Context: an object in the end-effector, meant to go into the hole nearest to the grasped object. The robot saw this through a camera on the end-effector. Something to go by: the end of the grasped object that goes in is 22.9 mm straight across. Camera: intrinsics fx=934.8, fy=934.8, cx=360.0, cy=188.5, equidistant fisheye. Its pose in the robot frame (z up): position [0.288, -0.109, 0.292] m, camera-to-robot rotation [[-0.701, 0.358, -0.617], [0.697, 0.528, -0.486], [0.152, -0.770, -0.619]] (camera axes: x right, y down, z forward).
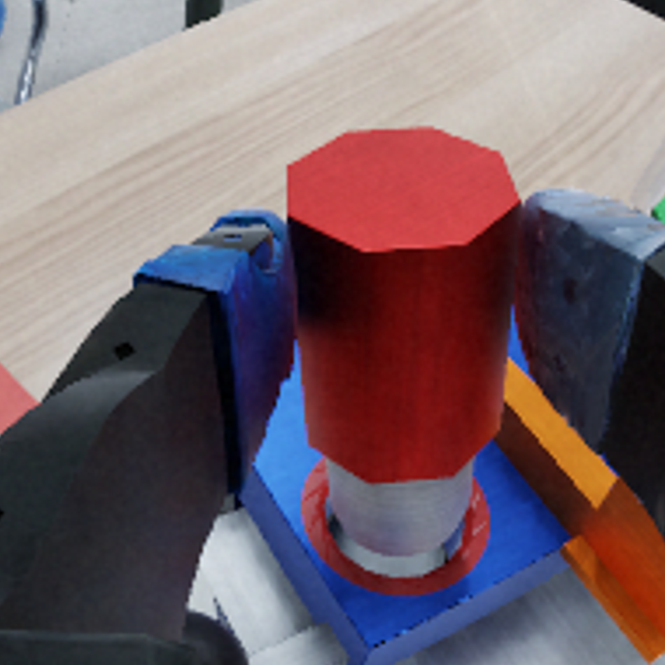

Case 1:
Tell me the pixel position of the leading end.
(399, 508)

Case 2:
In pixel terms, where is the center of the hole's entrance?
(397, 511)

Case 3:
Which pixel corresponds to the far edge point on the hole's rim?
(417, 455)

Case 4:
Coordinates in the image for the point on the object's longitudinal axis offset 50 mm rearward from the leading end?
(400, 269)

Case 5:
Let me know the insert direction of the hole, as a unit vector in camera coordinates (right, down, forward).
[-0.15, 0.77, 0.62]

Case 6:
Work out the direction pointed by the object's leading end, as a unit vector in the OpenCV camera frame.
[0.03, 0.85, 0.53]

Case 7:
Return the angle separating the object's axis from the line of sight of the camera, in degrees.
38°

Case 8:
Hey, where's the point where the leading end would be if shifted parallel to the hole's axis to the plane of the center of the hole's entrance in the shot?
(394, 523)

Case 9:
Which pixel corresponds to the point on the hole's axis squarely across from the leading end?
(402, 496)

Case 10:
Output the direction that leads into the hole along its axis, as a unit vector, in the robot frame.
[0.00, 0.00, -1.00]

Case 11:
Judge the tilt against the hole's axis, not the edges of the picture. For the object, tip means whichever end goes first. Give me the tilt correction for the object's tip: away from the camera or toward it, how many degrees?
Away from the camera, 3°

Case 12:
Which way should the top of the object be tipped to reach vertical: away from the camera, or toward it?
toward

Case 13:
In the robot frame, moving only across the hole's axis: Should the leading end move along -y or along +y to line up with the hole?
-y

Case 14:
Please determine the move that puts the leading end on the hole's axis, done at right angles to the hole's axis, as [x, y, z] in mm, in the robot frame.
[-2.2, -1.4, 0.0]

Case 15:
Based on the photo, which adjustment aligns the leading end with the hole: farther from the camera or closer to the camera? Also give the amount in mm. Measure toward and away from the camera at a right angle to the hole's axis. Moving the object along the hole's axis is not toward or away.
farther, 3 mm

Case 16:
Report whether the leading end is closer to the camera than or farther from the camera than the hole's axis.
closer

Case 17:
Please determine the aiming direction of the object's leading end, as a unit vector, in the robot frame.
[-0.04, 0.21, -0.98]

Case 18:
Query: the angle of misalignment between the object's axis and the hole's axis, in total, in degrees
12°
